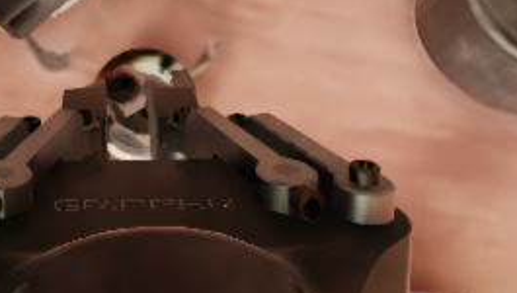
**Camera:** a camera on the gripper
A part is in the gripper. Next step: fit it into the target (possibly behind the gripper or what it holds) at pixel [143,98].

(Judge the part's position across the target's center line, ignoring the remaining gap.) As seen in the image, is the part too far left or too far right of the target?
Too far left
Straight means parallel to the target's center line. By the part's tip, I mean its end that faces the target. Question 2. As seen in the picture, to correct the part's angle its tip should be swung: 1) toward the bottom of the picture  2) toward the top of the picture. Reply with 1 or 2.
2
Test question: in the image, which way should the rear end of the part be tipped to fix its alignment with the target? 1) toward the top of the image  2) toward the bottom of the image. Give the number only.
2
